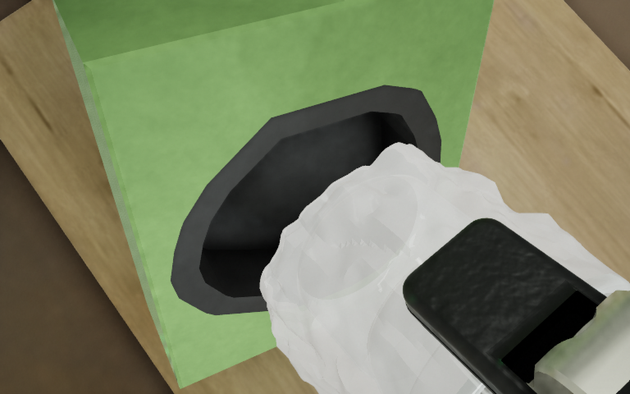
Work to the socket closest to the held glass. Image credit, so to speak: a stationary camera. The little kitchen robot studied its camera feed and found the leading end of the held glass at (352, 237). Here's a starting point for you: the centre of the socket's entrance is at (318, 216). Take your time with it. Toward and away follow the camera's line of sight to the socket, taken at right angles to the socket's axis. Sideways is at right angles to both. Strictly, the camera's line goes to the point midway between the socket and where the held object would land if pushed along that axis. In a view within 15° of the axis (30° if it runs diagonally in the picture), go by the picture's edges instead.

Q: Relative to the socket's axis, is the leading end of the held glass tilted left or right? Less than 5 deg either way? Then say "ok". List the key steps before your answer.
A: Leading end at (352, 237)
10 mm back along its center line: (377, 260)
If it were straight, that would be at (373, 263)
The difference has a component of 5.1 px right
At about 4.15 px/mm, that's 5.1 / 4.15 = 1.2 mm
Its rear end leans asin(1.2 / 10) = 7° that way, so its leading end points left
Answer: left

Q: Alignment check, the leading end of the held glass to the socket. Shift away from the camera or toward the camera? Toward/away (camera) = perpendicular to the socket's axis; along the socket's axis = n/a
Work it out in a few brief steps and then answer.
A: Leading end at (352, 237), socket at (318, 216)
Gap along the axis ≈ 4.6 mm
Pushed straight in, it lands at (343, 225)
Its miss has a component of 22.8 px away from the camera
Scale that way ≈ 2.44 px/mm
Offset = 22.8 / 2.44 = 9.3 mm
Answer: toward
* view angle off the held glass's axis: 55 deg
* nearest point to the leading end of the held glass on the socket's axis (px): (327, 228)
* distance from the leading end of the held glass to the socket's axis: 10.0 mm
